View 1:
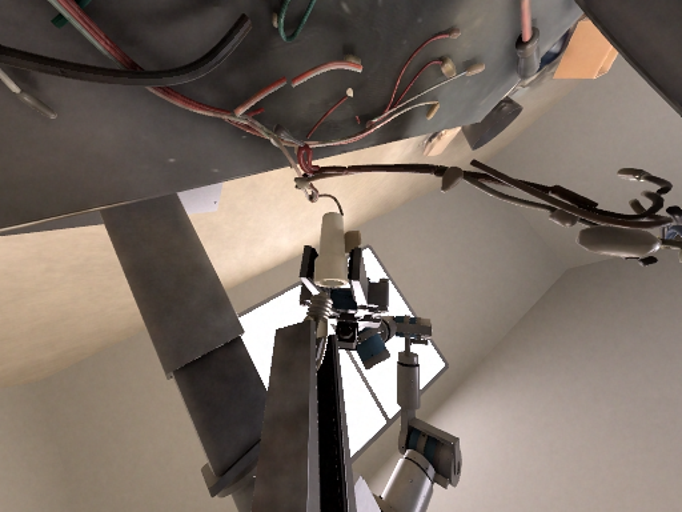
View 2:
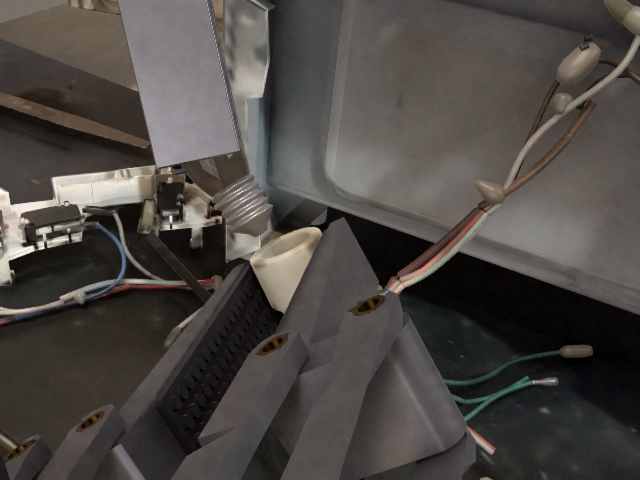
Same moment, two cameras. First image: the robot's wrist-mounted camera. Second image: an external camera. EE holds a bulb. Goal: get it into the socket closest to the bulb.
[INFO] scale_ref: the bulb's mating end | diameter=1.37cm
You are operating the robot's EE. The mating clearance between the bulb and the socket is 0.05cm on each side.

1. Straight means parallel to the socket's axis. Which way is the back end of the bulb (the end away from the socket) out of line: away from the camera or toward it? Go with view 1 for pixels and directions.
Toward it
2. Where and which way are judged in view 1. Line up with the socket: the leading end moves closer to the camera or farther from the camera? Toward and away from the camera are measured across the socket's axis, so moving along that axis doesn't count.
closer
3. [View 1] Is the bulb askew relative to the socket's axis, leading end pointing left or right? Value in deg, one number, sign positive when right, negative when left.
12
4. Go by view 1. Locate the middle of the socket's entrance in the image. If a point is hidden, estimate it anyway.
[331, 283]
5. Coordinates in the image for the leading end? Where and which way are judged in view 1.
[324, 292]
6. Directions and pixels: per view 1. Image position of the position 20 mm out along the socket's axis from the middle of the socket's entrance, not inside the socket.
[330, 317]
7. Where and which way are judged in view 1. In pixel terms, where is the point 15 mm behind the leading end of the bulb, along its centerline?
[317, 316]
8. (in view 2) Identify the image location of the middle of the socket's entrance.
[284, 244]
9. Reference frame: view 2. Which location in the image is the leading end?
[261, 234]
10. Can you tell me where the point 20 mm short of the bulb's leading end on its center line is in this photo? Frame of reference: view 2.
[223, 172]
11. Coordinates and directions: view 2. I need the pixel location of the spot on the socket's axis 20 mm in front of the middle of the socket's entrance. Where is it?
[253, 179]
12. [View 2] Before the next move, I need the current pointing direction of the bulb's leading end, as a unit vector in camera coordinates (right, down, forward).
[0.53, 0.85, 0.06]
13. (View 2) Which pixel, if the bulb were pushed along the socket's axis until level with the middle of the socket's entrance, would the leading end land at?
[269, 250]
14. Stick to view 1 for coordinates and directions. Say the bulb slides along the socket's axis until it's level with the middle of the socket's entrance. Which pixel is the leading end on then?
[324, 284]
